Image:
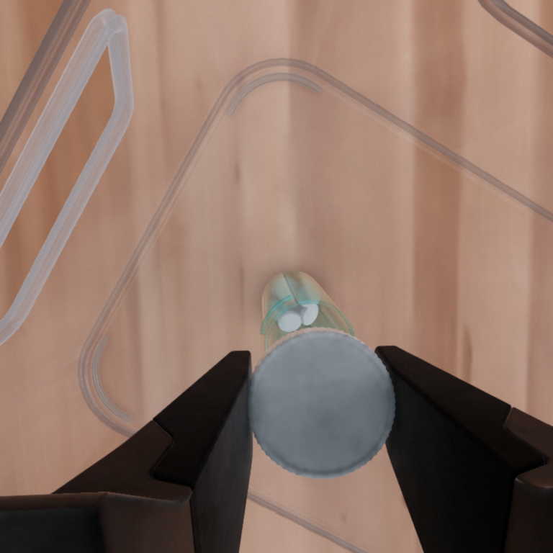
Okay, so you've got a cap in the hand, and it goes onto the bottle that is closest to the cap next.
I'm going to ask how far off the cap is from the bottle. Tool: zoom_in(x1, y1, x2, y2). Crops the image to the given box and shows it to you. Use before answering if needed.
zoom_in(180, 190, 490, 500)
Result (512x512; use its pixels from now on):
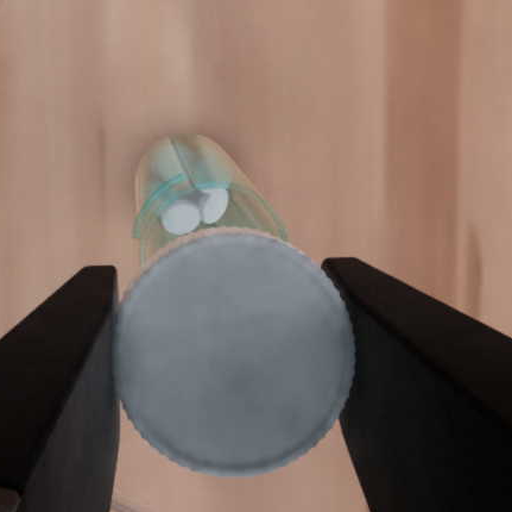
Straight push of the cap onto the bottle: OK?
Not yet. Tilt the cap's rear end 8° further from the camera, pivoting on its leading end. Move the cap 2 mm to the right. Then slide it straight on.
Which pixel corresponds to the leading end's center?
[228, 341]
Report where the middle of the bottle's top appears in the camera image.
[214, 256]
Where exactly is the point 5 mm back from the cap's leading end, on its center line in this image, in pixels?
[232, 352]
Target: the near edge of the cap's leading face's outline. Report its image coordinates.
[188, 232]
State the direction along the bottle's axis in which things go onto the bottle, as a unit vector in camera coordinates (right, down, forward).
[-0.04, -0.14, 0.99]
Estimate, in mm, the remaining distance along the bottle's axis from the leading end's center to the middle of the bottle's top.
32 mm
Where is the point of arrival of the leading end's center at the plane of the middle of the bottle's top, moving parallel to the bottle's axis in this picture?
[202, 263]
